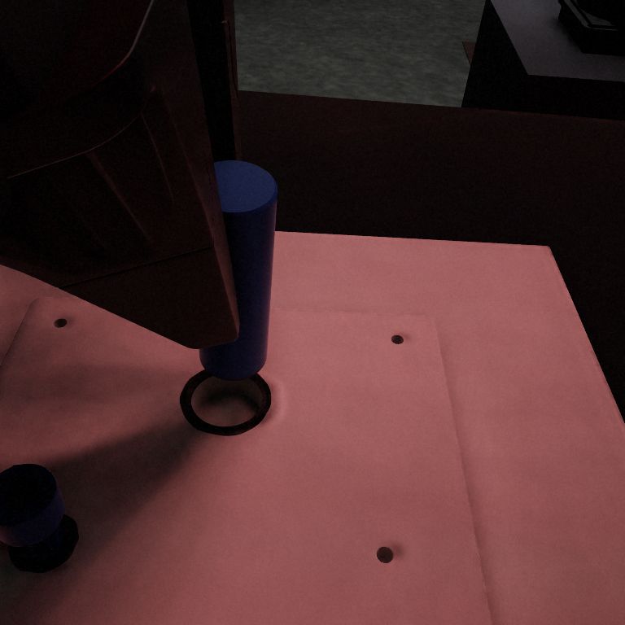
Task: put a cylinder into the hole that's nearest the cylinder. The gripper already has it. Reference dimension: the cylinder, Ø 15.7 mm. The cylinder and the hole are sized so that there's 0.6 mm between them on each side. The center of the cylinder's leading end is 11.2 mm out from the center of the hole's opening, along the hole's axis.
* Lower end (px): (233, 354)
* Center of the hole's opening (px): (226, 397)
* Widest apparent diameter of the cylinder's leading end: 68 px
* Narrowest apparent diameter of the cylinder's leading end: 53 px
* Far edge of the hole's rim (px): (226, 371)
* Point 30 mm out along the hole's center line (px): (222, 306)
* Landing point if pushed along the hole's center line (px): (234, 385)
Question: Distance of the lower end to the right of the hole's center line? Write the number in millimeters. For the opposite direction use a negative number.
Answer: 2.0
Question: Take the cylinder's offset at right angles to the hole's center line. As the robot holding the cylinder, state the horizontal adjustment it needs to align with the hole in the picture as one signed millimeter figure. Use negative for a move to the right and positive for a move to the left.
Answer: +2.0 mm
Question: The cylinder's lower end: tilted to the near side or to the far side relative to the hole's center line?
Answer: Far side
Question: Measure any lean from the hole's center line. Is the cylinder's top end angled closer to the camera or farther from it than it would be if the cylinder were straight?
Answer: It's angled closer to the camera.
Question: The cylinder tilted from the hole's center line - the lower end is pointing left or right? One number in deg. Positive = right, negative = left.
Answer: -1
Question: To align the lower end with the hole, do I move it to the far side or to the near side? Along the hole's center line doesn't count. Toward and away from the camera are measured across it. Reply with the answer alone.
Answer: Near side
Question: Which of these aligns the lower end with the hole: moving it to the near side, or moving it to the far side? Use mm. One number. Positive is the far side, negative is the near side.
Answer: -3.7
